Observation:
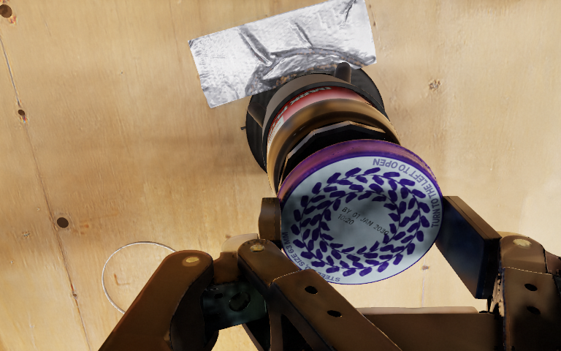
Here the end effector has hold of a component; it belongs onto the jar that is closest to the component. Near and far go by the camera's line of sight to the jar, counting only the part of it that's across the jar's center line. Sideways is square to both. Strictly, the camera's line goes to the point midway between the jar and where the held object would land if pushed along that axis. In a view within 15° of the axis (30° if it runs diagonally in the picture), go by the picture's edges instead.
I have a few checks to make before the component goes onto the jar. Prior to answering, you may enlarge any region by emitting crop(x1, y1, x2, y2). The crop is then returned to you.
crop(190, 51, 490, 351)
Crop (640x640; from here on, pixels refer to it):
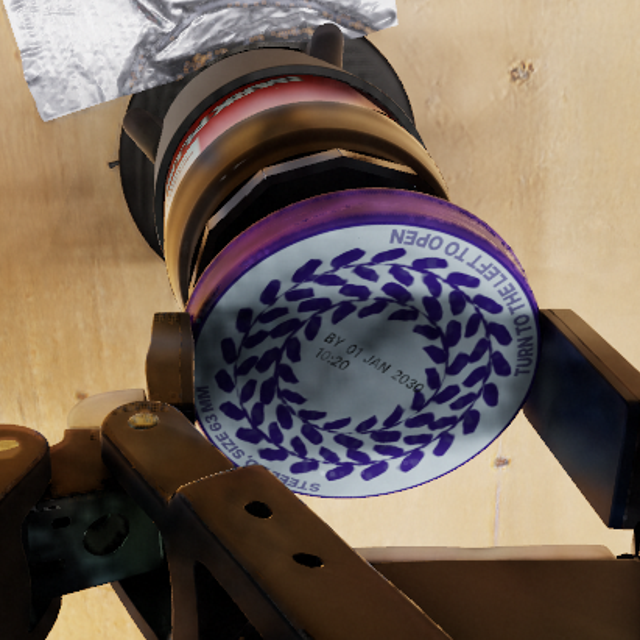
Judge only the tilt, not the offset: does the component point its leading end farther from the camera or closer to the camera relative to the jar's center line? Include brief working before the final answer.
If it were straight, the component would be seen about 27° from end-on
It's seen about 39° from end-on
Its tail end leans 39 - 27 = 12° farther from the camera, so its leading end points closer to the camera
Final answer: Closer
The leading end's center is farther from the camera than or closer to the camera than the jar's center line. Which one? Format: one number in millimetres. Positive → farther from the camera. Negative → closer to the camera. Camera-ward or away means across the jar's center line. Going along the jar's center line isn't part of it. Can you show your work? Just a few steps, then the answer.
Leading end at [354, 343], jar at [335, 300]
Gap along the axis ≈ 16.4 mm
Pushed straight on, it lands at [339, 310]
Its miss has a component of 10.7 px farther from the camera
Scale that way ≈ 4.43 px/mm
Offset = 10.7 / 4.43 = 2.4 mm
Final answer: 2.4
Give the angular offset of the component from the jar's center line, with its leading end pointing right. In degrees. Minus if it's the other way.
5
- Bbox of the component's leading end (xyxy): [179, 186, 531, 469]
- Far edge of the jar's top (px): [388, 417]
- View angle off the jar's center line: 24 degrees
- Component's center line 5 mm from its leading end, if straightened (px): [359, 354]
